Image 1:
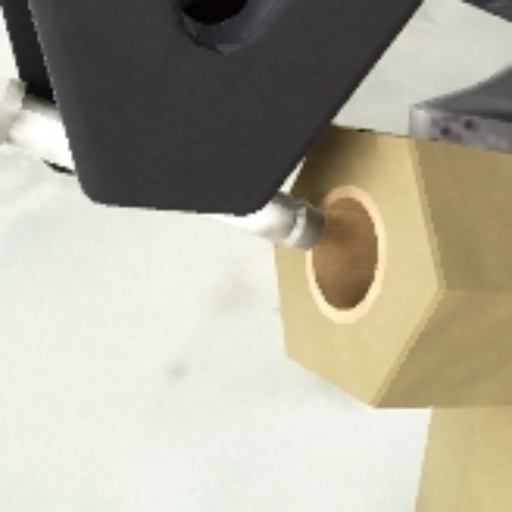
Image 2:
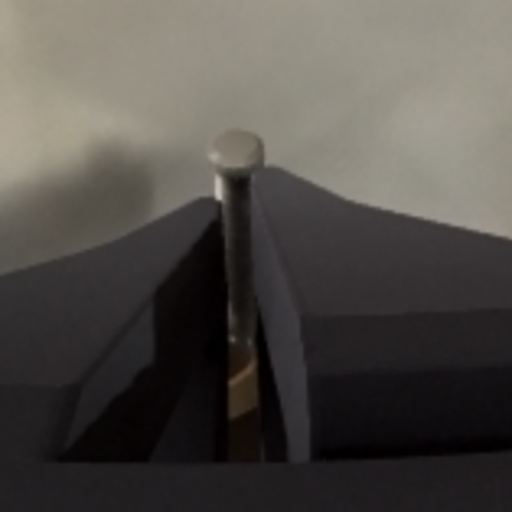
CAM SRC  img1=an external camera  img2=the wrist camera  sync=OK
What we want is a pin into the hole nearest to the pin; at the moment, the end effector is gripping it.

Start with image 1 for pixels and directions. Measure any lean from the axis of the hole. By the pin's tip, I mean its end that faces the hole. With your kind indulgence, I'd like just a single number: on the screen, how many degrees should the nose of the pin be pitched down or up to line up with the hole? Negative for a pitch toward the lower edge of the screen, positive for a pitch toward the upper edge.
+13°
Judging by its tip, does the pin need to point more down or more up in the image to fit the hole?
up
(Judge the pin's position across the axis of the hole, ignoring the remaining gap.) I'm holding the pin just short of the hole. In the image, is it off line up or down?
up
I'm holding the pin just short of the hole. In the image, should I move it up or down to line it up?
down
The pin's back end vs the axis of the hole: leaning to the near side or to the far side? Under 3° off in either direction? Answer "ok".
far side
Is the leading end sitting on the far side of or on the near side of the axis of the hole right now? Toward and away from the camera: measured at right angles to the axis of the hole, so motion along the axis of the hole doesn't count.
far side
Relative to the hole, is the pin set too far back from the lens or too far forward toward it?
Too far back from the lens, 3 mm.
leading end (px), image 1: (313, 230)
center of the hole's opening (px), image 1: (343, 252)
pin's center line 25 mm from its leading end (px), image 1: (41, 128)
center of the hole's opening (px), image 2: (216, 356)
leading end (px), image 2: (246, 342)
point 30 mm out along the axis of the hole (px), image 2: (127, 143)
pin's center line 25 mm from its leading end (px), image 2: (237, 178)
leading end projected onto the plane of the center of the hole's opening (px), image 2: (248, 347)
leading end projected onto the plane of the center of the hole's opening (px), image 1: (320, 231)
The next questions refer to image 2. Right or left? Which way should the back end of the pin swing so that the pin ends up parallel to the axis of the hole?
left
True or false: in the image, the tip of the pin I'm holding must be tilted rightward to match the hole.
True
